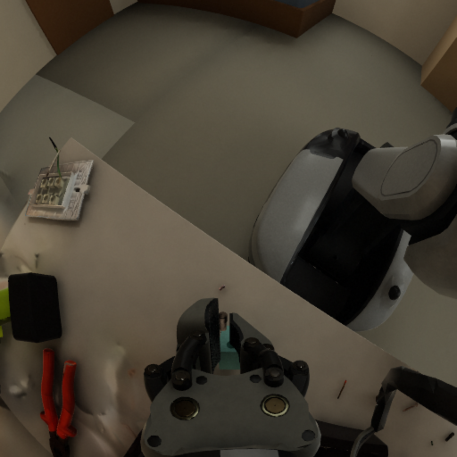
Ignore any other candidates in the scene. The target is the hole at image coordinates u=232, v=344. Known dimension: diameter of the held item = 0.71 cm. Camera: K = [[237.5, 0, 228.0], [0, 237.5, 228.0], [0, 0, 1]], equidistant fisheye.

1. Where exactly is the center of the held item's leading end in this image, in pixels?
(223, 329)

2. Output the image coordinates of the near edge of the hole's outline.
(233, 348)

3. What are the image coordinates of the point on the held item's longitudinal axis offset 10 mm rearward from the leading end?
(222, 320)

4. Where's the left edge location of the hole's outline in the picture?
(226, 345)

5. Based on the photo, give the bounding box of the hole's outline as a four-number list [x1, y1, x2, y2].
[226, 340, 239, 348]

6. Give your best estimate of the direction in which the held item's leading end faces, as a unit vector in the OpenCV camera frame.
[0.01, 0.97, 0.25]

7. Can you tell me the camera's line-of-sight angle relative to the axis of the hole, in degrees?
47

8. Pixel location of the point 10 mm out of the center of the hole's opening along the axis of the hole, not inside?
(232, 335)

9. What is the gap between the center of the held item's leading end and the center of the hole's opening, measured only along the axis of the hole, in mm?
17.6

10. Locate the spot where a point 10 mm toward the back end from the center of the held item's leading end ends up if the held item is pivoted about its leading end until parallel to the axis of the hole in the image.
(222, 320)

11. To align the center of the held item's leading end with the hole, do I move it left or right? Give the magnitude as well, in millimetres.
7.0 mm right

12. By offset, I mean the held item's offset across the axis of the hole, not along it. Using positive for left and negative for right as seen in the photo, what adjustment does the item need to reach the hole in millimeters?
-7.0 mm
